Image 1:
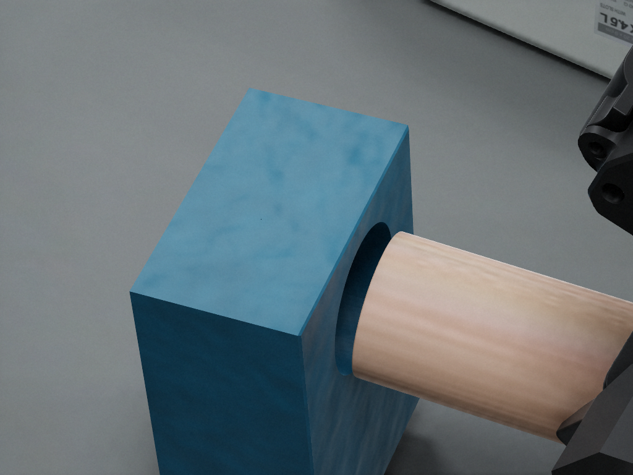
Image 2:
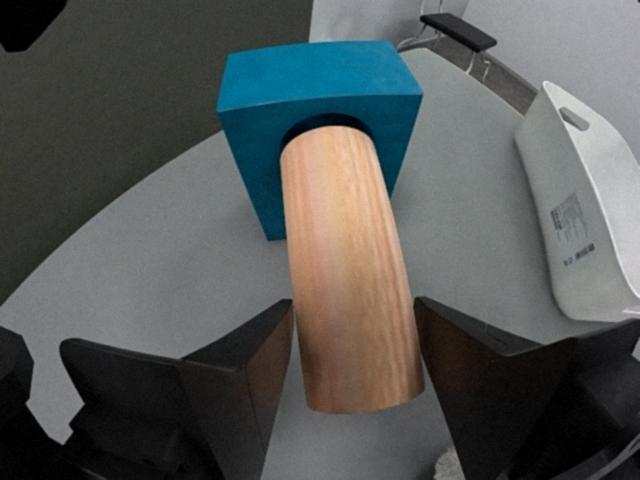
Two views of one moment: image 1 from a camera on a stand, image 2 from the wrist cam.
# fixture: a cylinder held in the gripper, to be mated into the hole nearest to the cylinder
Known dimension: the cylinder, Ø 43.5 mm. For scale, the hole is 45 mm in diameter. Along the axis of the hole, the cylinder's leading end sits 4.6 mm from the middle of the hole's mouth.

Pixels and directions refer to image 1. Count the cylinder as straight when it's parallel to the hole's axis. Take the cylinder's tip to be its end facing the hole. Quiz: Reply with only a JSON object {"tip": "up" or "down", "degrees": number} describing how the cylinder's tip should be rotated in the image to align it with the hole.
{"tip": "down", "degrees": 3}
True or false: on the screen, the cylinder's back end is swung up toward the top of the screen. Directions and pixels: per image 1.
False
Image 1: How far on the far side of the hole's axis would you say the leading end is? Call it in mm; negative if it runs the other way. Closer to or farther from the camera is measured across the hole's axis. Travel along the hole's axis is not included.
0.0
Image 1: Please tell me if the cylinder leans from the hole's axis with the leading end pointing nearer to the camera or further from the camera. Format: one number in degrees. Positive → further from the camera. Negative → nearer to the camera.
-4
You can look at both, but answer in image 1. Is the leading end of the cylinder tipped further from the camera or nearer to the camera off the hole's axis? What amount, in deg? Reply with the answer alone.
Nearer, 4°
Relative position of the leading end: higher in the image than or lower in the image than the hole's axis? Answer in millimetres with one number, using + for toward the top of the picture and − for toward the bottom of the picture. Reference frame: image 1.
-0.4
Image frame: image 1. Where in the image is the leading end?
(378, 304)
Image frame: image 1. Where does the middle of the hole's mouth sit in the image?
(363, 298)
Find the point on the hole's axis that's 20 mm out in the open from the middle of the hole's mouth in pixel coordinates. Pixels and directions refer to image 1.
(429, 315)
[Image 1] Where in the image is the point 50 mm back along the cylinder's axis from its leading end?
(545, 356)
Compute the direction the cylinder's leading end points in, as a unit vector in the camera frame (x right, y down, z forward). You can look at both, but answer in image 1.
[-0.93, -0.29, 0.22]
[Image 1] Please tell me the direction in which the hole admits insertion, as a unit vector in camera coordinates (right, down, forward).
[-0.93, -0.23, 0.29]
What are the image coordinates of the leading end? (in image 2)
(327, 157)
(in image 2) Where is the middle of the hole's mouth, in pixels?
(327, 150)
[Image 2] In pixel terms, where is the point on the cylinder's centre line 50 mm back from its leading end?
(346, 263)
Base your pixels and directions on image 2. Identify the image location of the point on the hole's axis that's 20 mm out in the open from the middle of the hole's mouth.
(333, 183)
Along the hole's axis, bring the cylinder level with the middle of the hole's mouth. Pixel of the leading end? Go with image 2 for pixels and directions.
(326, 150)
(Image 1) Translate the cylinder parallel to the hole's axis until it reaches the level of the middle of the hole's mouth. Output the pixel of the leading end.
(363, 300)
